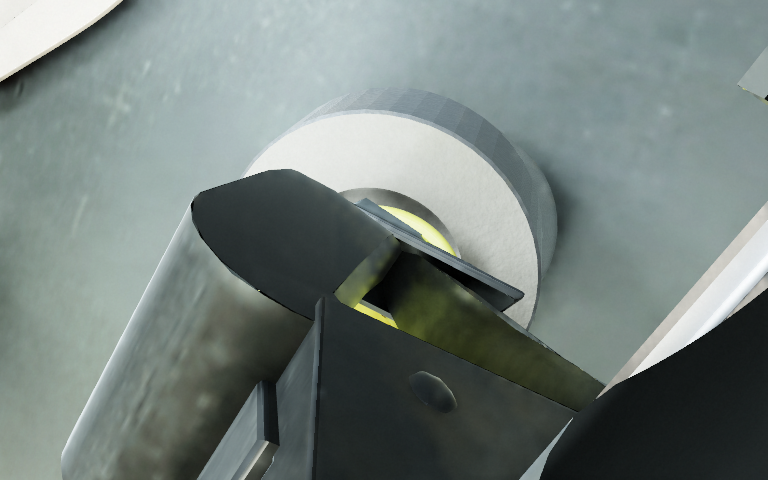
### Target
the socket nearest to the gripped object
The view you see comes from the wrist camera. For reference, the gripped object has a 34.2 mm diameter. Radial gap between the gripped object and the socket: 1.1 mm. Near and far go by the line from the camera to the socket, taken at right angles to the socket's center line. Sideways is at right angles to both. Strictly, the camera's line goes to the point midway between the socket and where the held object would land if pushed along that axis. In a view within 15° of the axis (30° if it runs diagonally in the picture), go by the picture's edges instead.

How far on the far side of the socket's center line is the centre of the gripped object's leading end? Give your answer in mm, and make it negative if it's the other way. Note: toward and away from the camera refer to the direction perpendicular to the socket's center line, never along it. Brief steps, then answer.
Leading end at (378, 290), socket at (374, 272)
Gap along the axis ≈ 9.2 mm
Pushed straight in, it lands at (388, 271)
Its miss has a component of 7.1 px towards the camera
Scale that way ≈ 4.34 px/mm
Offset = 7.1 / 4.34 = 1.6 mm
Answer: -1.6

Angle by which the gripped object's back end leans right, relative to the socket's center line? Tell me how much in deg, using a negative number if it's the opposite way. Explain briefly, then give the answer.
Leading end at (378, 290)
10 mm back along its center line: (366, 309)
If it were straight, that would be at (367, 314)
The difference has a component of 2.7 px left
At about 5.54 px/mm, that's 2.7 / 5.54 = 0.5 mm
Its back end leans asin(0.5 / 10) = 3° that way, so its leading end points right
Answer: -3

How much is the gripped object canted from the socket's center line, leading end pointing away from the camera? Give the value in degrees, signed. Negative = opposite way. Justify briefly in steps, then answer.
If it were straight, the gripped object would be seen about 29° from end-on
It's seen about 24° from end-on
Its back end leans 29 - 24 = 5° towards the camera, so its leading end points away from the camera
Answer: 5

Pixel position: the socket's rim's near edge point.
(411, 197)

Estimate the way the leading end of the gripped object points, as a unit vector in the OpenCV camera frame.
[0.21, -0.28, 0.94]
